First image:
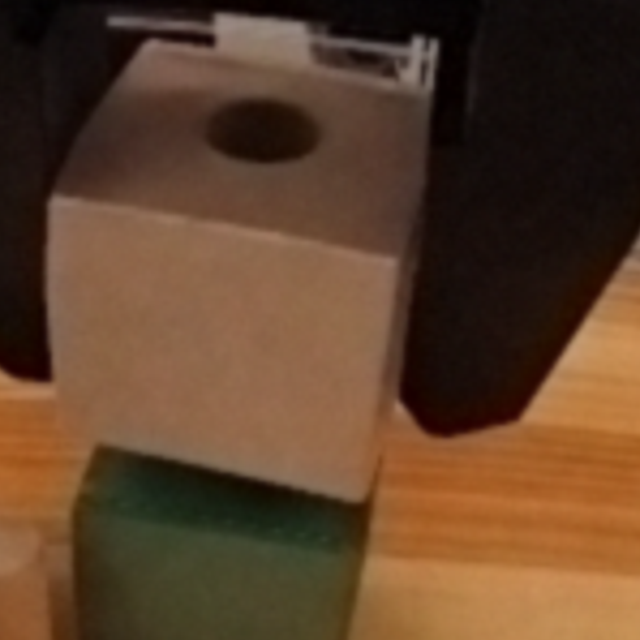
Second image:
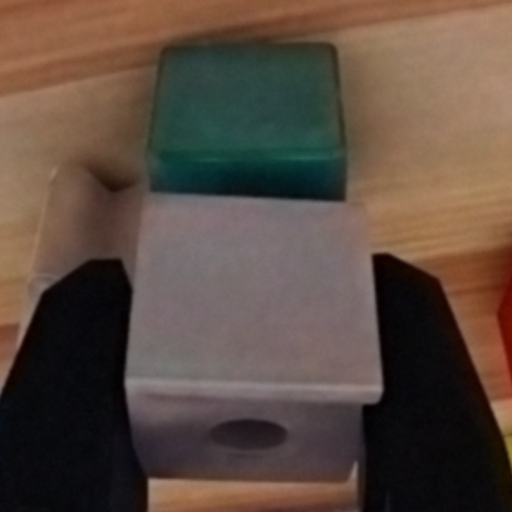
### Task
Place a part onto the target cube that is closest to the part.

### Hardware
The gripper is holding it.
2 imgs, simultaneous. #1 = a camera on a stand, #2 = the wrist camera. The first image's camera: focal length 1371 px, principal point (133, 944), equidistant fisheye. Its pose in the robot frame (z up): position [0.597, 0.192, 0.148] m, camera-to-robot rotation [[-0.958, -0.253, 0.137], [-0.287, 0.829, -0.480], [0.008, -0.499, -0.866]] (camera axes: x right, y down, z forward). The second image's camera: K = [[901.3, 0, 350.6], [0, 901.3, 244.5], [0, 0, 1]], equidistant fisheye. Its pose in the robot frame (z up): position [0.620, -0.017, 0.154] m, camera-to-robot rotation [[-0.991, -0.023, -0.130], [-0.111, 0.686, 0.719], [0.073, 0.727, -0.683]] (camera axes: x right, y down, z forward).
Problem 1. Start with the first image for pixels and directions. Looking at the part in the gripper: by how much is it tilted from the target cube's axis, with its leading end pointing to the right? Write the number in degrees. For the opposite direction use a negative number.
1.5
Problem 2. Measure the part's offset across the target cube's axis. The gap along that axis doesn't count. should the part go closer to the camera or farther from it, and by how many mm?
closer to the camera, 0.8 mm
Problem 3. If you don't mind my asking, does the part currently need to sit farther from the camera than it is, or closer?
closer
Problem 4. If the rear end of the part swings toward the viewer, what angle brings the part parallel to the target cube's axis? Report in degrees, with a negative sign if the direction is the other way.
-6.1
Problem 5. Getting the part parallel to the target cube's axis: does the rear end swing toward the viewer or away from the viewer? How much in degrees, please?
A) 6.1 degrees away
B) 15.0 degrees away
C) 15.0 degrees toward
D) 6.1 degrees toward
A
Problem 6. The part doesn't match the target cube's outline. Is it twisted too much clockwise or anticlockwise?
clockwise
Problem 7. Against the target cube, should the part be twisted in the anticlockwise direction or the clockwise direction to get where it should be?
anticlockwise
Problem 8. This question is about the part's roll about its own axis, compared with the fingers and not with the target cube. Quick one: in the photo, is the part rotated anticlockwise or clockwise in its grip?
It's rotated clockwise in its grip.
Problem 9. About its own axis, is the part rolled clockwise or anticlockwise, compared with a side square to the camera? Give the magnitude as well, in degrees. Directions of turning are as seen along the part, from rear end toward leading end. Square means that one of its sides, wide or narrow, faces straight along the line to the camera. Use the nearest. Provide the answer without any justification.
clockwise, 13.7 degrees
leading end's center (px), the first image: (248, 374)
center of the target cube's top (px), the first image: (241, 433)
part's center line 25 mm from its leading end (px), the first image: (257, 171)
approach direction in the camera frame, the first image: [-0.01, 0.50, 0.87]
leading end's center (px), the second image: (249, 258)
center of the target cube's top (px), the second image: (249, 228)
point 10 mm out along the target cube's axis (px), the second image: (248, 277)
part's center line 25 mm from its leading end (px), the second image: (248, 413)
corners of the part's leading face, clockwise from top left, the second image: (142, 188), (368, 200), (338, 316), (149, 308)
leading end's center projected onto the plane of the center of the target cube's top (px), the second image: (249, 224)
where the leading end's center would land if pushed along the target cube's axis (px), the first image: (243, 428)
